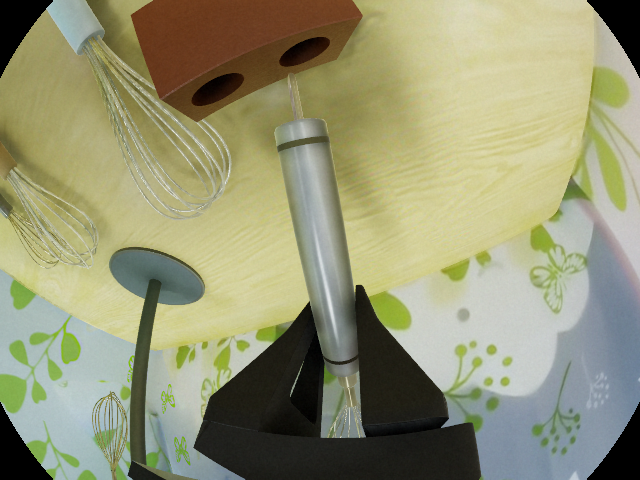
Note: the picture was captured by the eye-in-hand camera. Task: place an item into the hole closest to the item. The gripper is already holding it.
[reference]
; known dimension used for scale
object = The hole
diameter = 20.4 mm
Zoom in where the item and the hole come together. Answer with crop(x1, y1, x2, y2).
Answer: crop(80, 0, 380, 300)
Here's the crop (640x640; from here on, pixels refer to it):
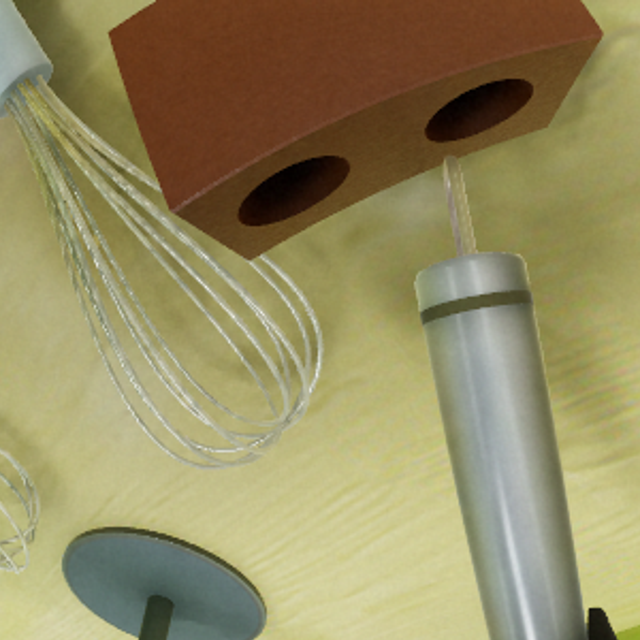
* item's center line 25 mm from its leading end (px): (473, 288)
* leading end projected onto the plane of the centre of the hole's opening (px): (436, 136)
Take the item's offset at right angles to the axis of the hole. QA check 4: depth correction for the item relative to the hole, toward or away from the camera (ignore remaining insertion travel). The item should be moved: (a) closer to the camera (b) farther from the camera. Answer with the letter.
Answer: a
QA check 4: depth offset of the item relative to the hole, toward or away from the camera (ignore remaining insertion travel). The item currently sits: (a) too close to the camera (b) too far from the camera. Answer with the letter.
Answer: b
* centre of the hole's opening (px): (479, 111)
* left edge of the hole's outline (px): (426, 137)
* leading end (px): (448, 157)
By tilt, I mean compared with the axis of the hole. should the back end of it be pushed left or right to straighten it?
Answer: right
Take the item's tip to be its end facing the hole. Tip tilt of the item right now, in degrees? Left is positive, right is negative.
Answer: -14.7°
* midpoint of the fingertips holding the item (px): (553, 635)
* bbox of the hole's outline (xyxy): [424, 78, 533, 142]
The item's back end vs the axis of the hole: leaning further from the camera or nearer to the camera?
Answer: nearer
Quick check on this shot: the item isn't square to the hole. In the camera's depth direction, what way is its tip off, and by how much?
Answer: Away from the camera, 5.0°
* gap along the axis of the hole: 5 mm
